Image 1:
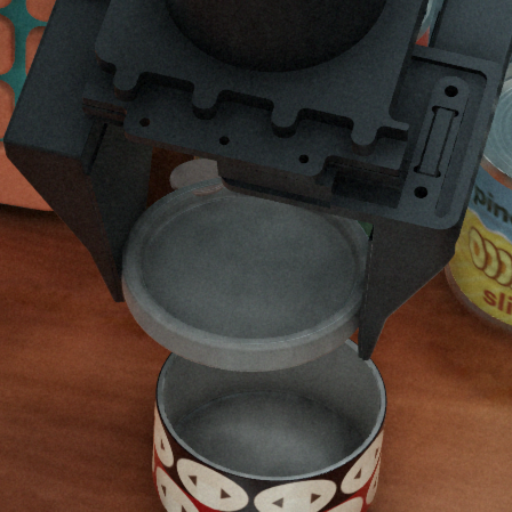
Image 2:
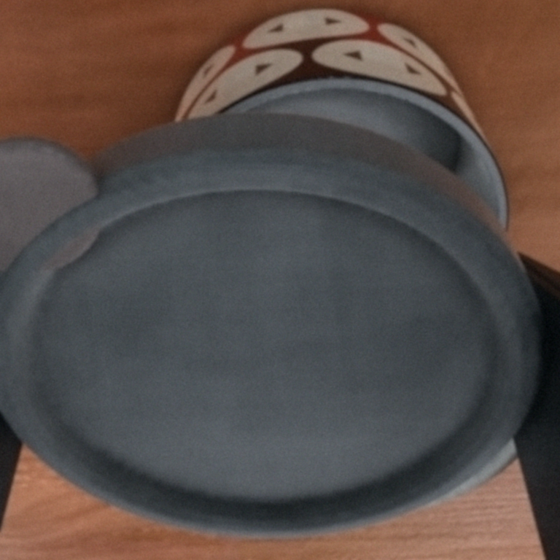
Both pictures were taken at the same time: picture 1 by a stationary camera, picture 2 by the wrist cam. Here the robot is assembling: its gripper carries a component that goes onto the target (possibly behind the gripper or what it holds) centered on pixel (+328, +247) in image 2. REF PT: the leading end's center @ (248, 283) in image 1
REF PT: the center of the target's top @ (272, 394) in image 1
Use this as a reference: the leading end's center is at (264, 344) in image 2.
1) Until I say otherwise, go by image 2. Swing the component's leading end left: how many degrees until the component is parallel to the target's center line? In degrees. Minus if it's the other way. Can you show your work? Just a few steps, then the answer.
Leading end at (264, 344)
10 mm back along its center line: (262, 404)
If it were straight, that would be at (263, 404)
The difference has a component of 1.3 px left
At about 8.29 px/mm, that's 1.3 / 8.29 = 0.2 mm
Its tail end leans asin(0.2 / 10) = 1° that way, so its leading end points right
So: 1

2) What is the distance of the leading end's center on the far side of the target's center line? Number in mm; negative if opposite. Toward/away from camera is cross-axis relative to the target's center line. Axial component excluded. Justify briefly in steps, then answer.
Image 2: leading end at (264, 344), target at (328, 247)
Image 1: leading end at (248, 283), target at (272, 394)
Let g be the gap along the axis, d the offset away from image 2's camera, and s the offset to the right in image 2
s ≈ -10.5 mm
In image 2 it looks 11.9 mm out along the axis: 0.61 g + 0.79 d + 0.06 s = 11.9
In image 1 it looks 29.2 mm out along the axis: 0.68 g - 0.72 d - 0.13 s = 29.2
Solving: g = 31.8 mm, d = -8.7 mm
So: -8.7

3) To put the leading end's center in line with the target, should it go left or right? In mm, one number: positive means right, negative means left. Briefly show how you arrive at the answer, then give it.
Leading end at (264, 344), target at (328, 247)
Gap along the axis ≈ 31.7 mm
Pushed straight on, it lands at (266, 210)
Its miss has a component of 60.3 px left
Scale that way ≈ 5.75 px/mm
Offset = 60.3 / 5.75 = 10.5 mm
So: 10.5

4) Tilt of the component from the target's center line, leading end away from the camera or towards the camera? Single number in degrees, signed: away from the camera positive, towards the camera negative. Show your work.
If it were straight, the component would be seen about 46° from end-on
It's seen about 46° from end-on
Its tail end leans 46 - 46 = 0°
So: 0
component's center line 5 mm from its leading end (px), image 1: (249, 269)
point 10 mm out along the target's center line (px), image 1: (274, 369)
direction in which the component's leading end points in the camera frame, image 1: [-0.11, 0.74, 0.67]
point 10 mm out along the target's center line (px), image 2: (332, 283)
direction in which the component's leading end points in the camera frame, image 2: [0.01, -0.64, 0.77]
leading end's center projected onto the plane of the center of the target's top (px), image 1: (242, 365)

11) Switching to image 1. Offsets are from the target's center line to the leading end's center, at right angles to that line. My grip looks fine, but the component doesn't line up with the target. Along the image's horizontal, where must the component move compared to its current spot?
To the right of it.
